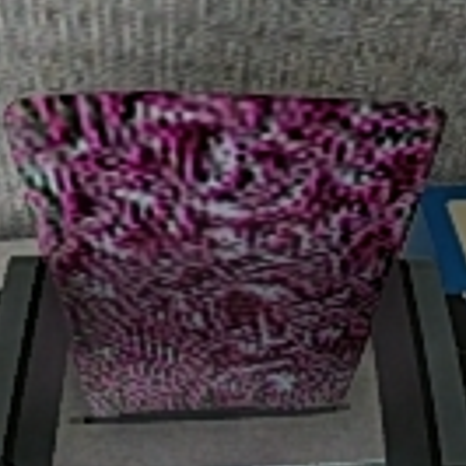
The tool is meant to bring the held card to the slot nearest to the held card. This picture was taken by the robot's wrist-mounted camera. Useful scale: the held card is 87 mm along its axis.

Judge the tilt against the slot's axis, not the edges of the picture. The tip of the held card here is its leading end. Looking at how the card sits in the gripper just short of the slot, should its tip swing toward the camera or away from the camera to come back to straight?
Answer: Its tip should swing 4.0° toward the camera.
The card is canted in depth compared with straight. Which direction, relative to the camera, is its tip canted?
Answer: Away from the camera
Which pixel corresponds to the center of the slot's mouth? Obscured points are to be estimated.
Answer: (210, 413)
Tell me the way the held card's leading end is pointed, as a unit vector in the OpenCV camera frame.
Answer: [0.08, 0.55, 0.83]
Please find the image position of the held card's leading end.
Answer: (218, 409)
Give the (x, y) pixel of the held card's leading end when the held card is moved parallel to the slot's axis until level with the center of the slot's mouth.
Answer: (218, 414)
